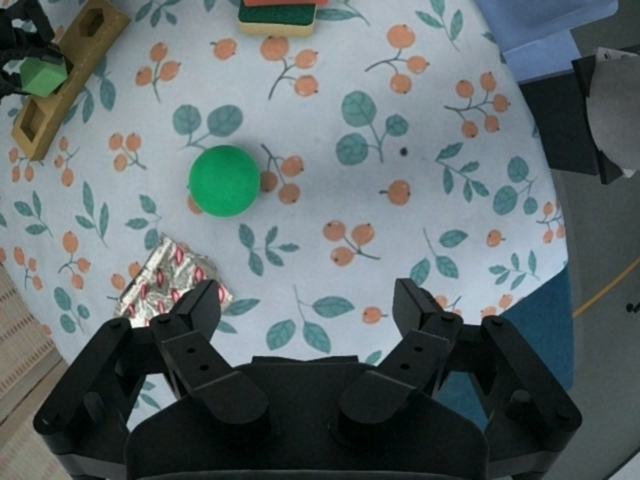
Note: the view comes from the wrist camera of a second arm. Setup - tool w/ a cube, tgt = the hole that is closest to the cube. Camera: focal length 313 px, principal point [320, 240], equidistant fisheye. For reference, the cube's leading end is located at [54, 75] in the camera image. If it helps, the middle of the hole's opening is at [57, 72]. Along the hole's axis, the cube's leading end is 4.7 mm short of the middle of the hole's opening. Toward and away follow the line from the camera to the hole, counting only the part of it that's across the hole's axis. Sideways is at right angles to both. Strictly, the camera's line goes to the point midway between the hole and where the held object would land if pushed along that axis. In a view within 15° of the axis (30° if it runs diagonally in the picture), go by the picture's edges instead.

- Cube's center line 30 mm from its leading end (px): [36, 67]
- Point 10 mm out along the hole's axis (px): [51, 70]
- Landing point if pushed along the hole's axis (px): [56, 75]

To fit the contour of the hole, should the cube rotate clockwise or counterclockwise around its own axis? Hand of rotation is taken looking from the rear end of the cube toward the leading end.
Counterclockwise

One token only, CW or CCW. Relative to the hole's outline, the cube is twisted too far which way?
CW

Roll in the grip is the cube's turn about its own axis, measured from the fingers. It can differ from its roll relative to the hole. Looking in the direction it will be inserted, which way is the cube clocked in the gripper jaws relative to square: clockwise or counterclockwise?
Clockwise

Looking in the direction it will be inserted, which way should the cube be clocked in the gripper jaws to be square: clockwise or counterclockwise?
Counterclockwise
